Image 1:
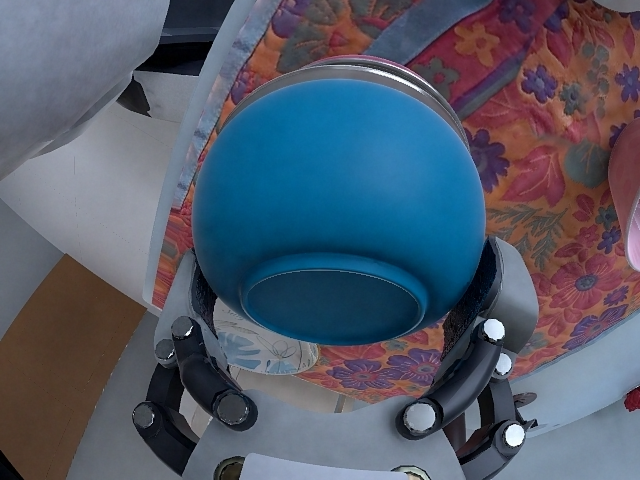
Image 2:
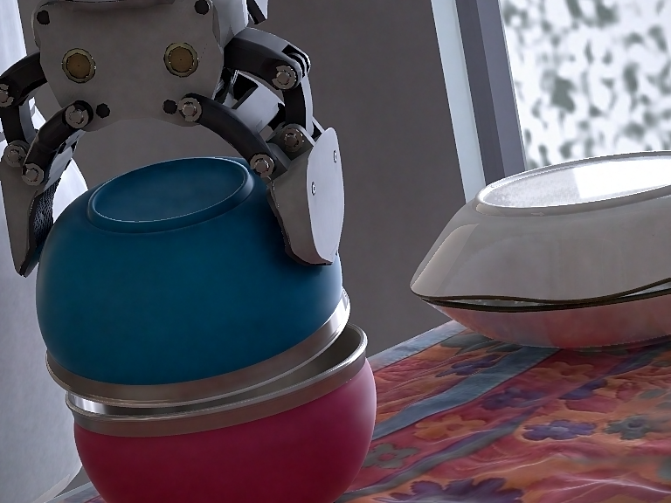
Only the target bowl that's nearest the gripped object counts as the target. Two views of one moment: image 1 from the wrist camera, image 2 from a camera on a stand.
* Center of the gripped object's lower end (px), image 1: (340, 192)
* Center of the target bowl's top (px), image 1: (352, 181)
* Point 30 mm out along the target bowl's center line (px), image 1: (347, 215)
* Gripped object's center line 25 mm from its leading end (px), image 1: (337, 234)
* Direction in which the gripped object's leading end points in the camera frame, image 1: [0.09, -0.78, 0.62]
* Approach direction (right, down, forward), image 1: [0.16, -0.64, 0.75]
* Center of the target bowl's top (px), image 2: (215, 363)
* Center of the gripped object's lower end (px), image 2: (198, 330)
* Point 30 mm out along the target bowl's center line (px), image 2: (201, 291)
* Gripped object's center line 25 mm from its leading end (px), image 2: (186, 274)
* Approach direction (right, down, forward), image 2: [0.18, 0.96, 0.22]
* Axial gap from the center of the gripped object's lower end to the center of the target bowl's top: 14 mm
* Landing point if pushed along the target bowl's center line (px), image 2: (205, 363)
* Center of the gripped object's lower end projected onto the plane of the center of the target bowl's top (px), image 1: (343, 178)
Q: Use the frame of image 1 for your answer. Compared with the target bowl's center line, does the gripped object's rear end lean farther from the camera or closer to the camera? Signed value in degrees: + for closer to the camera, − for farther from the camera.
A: -10
